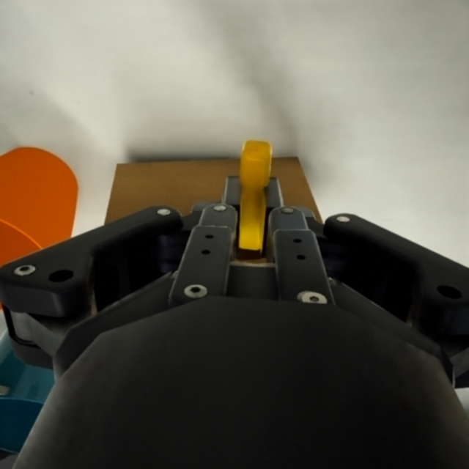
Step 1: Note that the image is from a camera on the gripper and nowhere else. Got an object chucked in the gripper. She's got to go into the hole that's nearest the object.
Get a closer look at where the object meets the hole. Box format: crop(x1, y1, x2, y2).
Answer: crop(180, 160, 310, 290)
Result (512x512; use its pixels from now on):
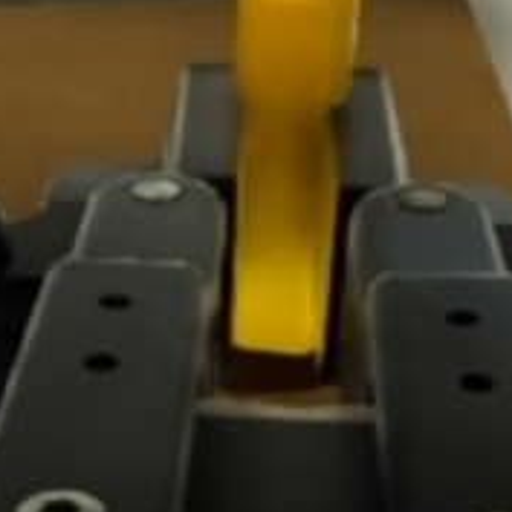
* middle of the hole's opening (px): [270, 352]
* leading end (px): [275, 327]
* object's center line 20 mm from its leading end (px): [284, 201]
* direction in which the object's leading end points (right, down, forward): [-0.02, 0.73, 0.68]
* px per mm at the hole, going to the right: 8.3
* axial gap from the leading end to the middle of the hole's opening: 2 mm
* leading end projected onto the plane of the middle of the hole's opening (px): [275, 336]
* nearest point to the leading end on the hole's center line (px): [270, 343]

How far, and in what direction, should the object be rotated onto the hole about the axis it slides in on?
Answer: 13 degrees counterclockwise

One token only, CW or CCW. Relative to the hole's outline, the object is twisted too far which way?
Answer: CW

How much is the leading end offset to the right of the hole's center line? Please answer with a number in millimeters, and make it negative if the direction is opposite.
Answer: 1

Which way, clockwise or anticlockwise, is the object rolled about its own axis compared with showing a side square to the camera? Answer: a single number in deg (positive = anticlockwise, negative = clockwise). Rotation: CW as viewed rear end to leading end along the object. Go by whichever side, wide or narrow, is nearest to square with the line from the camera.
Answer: -3

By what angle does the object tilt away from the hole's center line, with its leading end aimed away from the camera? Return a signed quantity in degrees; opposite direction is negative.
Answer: 1

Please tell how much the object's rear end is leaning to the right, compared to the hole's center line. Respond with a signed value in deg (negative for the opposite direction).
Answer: 1

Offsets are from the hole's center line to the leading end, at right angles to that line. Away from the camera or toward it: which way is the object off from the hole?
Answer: away

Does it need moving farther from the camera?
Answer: No.
